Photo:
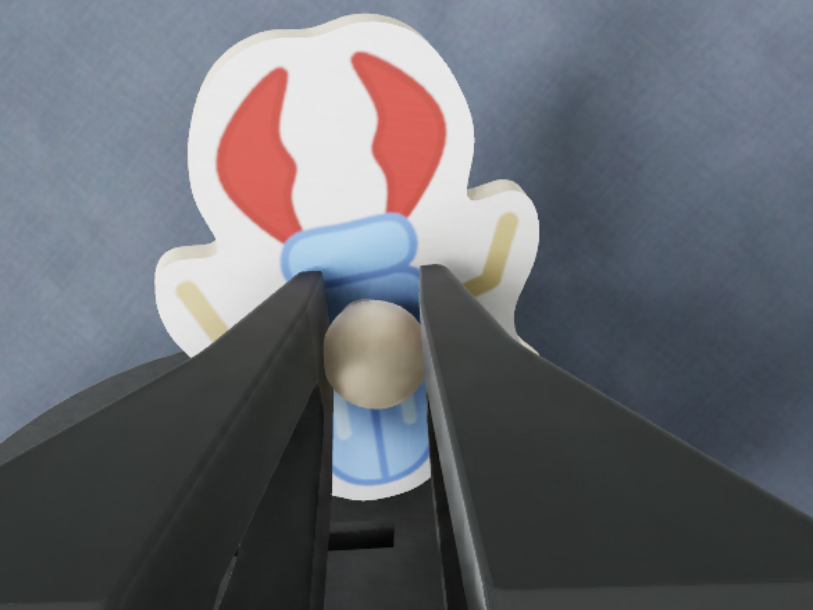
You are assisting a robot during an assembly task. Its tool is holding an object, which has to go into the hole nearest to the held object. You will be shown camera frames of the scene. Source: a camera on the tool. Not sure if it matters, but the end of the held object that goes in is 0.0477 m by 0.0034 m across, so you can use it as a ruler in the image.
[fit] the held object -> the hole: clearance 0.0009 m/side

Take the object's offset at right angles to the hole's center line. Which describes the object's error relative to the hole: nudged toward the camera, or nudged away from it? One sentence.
It's nudged toward the camera.
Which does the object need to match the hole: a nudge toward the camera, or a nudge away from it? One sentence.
It needs a nudge away from the camera.
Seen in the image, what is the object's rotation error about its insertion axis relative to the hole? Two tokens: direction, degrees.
anticlockwise 13.9
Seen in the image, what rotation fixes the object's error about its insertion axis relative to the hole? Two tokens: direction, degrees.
clockwise 13.9
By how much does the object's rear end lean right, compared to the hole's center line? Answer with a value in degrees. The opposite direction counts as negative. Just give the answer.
0.5
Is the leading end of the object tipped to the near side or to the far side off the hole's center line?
Near side
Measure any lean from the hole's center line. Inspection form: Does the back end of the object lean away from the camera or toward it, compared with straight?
The back end leans 2.0° away from the camera.
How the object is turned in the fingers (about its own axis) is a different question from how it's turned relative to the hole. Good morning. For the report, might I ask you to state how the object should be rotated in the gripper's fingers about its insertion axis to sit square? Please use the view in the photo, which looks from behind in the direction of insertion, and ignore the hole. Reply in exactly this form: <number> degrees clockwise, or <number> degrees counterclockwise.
12.9 degrees clockwise
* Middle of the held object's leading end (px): [386, 491]
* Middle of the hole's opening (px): [222, 543]
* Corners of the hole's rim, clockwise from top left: [62, 539], [394, 518], [393, 547], [51, 566]
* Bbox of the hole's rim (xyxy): [51, 518, 394, 566]
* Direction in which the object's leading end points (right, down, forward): [0.14, 0.87, 0.46]
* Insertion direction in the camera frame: [0.14, 0.86, 0.50]
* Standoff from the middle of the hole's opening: 7.0 mm
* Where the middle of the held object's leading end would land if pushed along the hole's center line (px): [392, 527]
